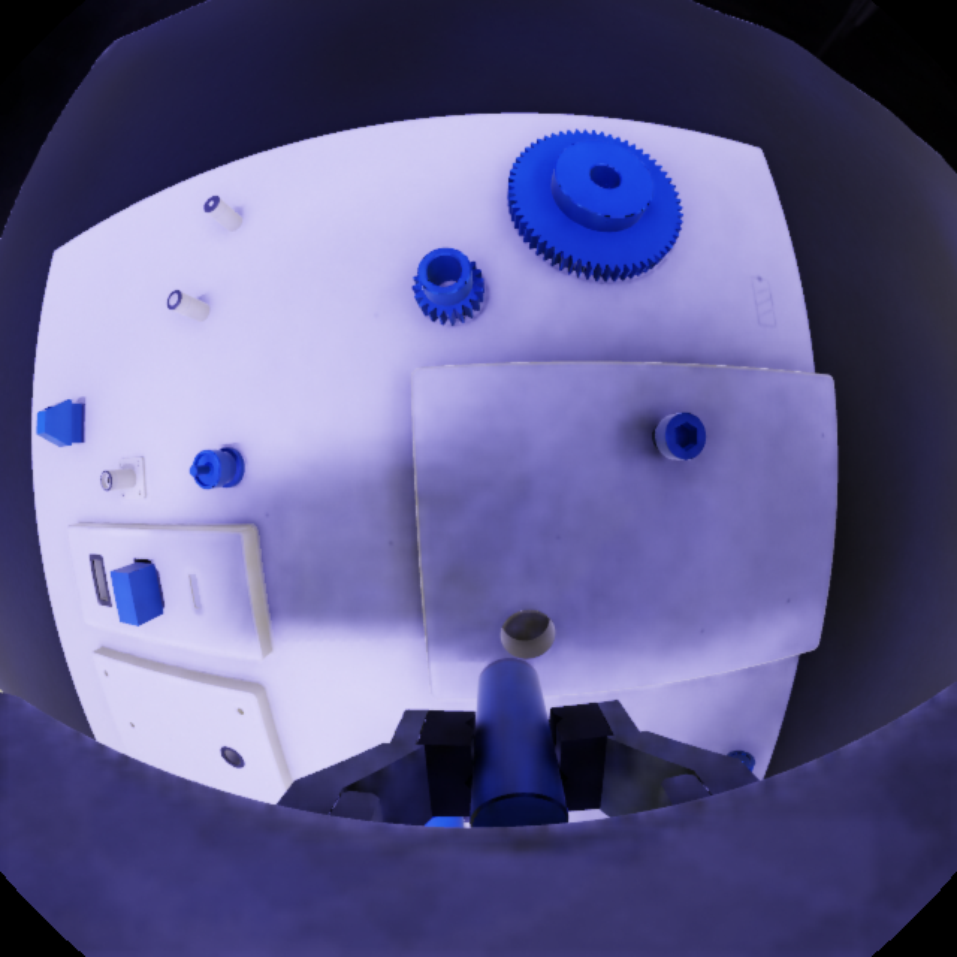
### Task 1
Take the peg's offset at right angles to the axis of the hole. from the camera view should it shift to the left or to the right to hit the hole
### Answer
to the right
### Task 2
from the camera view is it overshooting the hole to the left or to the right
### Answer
to the left
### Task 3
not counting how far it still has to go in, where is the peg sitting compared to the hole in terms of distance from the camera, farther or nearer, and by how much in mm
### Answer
farther, 3 mm
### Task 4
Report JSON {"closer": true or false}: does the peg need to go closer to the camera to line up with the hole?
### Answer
{"closer": true}
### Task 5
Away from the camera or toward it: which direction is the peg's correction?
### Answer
Toward the camera.
